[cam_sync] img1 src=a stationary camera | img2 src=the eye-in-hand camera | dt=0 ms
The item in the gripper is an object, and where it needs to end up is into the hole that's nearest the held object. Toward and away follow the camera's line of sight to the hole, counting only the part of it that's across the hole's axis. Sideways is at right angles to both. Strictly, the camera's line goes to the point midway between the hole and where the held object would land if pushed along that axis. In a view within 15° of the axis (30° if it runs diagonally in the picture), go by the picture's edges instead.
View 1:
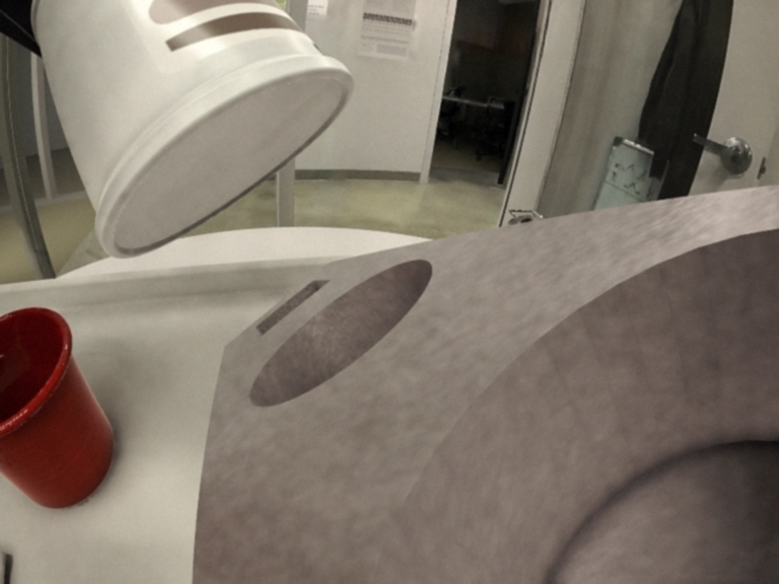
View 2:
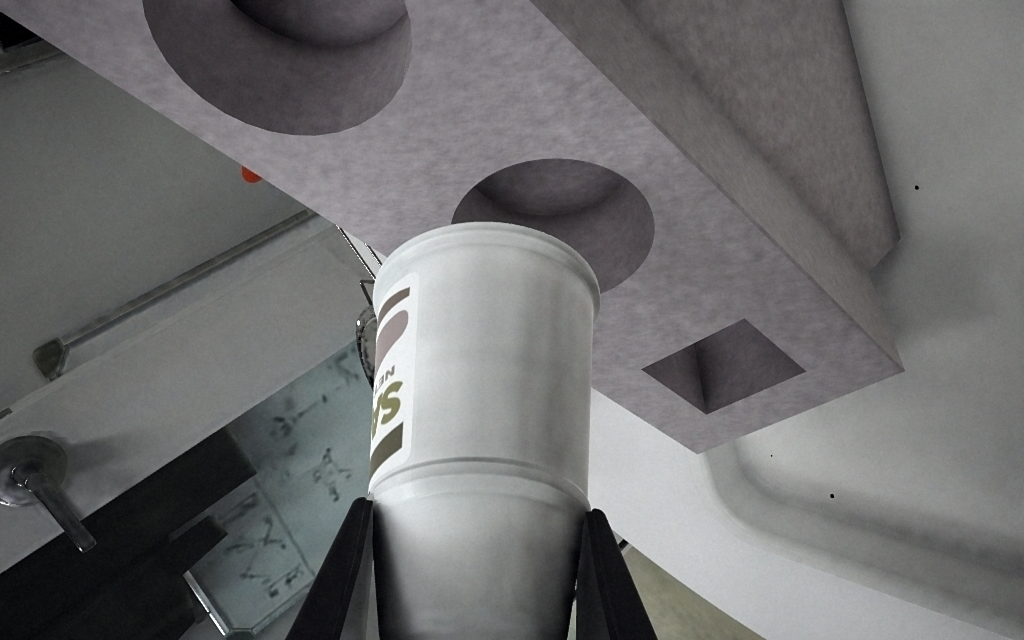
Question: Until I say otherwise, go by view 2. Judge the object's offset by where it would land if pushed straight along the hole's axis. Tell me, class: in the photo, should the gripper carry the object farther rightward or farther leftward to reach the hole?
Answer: It should carry it farther rightward.

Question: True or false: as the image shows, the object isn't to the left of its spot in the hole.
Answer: False

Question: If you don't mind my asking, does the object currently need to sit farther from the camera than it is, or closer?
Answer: farther

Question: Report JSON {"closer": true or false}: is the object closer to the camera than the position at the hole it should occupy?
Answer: {"closer": true}
